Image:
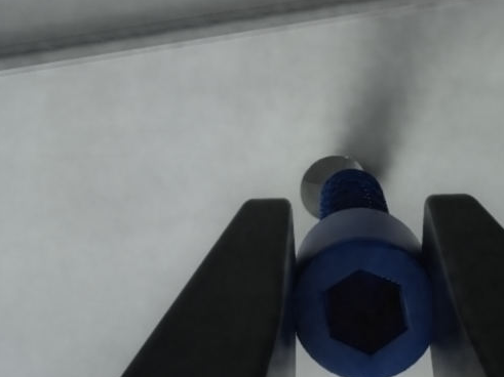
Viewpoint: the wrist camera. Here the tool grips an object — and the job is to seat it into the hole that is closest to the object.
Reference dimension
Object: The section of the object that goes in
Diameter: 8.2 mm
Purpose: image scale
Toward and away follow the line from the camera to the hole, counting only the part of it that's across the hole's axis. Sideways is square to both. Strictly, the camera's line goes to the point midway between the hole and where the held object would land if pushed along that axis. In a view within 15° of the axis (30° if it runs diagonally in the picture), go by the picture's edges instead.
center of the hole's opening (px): [334, 189]
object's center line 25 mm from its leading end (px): [362, 290]
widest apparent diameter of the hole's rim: 67 px
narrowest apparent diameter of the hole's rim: 63 px
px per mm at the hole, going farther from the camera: 7.1
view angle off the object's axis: 19 degrees
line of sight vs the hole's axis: 23 degrees
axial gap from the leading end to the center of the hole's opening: 3.3 mm
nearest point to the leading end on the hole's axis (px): [338, 198]
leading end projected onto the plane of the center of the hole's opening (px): [347, 189]

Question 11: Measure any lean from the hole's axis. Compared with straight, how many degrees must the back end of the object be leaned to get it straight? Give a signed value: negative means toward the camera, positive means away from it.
+6°

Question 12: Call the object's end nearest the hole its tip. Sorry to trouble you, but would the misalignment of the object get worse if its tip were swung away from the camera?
Yes

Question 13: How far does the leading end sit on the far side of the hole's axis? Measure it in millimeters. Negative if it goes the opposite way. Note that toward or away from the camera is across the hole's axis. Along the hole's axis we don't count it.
0.8

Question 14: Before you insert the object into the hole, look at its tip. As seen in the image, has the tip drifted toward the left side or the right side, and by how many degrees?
The right side, 7 degrees
